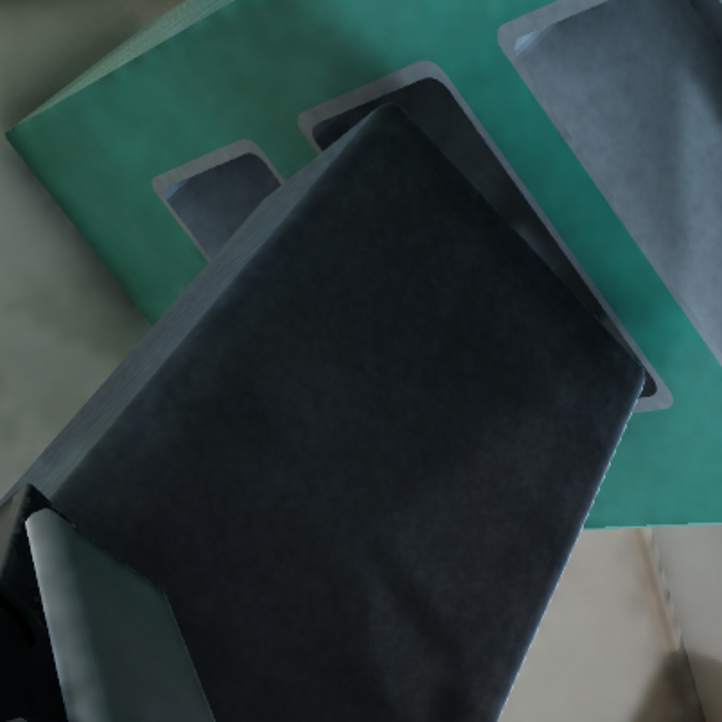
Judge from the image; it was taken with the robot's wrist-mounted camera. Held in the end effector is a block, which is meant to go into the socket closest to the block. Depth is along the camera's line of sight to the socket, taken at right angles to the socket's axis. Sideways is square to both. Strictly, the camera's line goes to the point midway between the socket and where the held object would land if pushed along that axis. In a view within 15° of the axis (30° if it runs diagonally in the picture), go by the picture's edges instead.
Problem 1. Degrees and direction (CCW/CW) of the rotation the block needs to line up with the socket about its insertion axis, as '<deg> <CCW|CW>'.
8.4 CW
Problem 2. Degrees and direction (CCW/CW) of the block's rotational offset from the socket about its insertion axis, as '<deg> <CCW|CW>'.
8.4 CCW
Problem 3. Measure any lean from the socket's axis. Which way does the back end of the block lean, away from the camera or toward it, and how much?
Toward the camera, 17.0 degrees.
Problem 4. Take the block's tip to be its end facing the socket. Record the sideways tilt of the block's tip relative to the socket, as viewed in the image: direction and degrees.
Left, 6.8°
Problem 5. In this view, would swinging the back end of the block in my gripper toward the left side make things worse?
No
